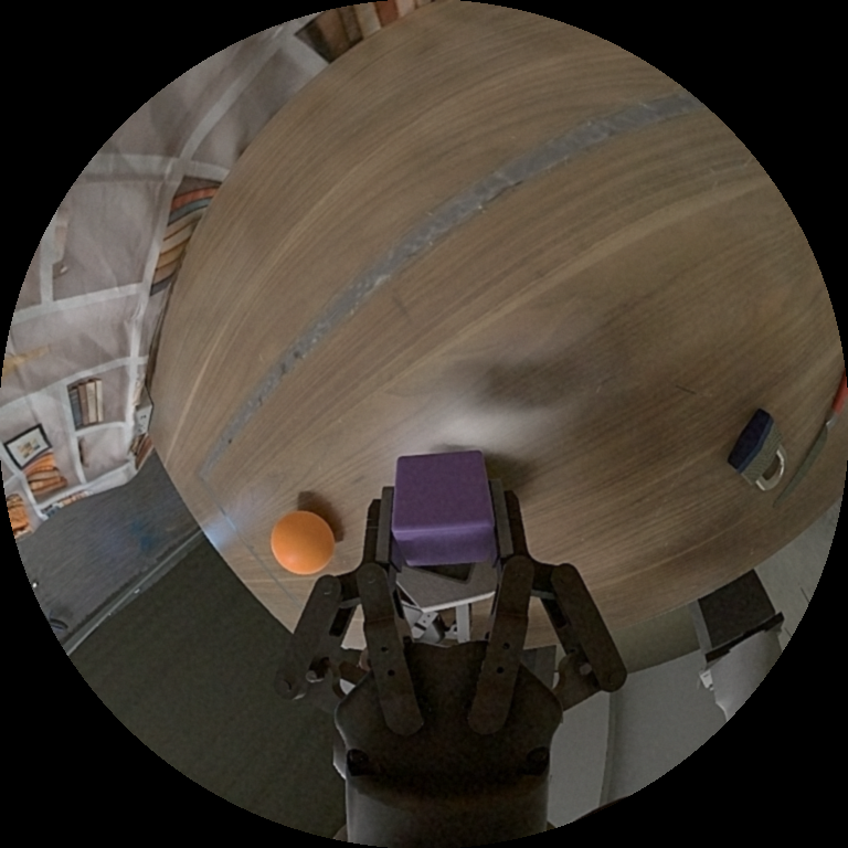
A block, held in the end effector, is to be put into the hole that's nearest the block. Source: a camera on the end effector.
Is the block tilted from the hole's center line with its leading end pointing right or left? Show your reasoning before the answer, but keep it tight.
Leading end at (446, 530)
30 mm back along its center line: (442, 500)
If it were straight, that would be at (445, 507)
The difference has a component of 2.3 px left
At about 2.21 px/mm, that's 2.3 / 2.21 = 1.0 mm
Its back end leans asin(1.0 / 30) = 2° that way, so its leading end points right
So: right
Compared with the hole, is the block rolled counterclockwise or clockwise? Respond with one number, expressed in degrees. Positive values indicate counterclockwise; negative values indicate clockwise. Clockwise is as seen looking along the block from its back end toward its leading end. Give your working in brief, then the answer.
Across its leading end, its midline runs from (408, 532) to (483, 527)
Matched to the hole, that would run from (411, 521) to (483, 538)
So it's rolled about 20° counterclockwise
So: 20
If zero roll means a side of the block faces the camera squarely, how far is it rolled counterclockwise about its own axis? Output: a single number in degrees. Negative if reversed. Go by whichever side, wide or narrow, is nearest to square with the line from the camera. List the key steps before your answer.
Across its leading end, its midline runs from (408, 532) to (483, 527)
Square to the camera, that would run from (408, 534) to (483, 525)
So it's rolled about 4° clockwise
So: -4
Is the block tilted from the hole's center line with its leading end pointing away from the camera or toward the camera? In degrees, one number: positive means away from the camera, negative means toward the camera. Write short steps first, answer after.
If it were straight, the block would be seen about 20° from end-on
It's seen about 27° from end-on
Its back end leans 27 - 20 = 7° away from the camera, so its leading end points toward the camera
So: -7
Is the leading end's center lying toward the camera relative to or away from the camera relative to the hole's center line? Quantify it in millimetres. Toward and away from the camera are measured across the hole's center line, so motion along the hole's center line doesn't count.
2.6 mm toward
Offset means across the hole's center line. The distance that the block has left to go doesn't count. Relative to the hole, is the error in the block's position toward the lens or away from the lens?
Toward the lens
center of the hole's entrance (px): (443, 542)
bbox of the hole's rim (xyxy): [401, 505, 484, 582]
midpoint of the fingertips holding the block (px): (443, 501)
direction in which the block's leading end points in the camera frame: [0.12, 0.74, 0.66]
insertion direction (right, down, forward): [0.08, 0.65, 0.75]
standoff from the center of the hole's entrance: 30.0 mm
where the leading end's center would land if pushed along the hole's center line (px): (446, 546)
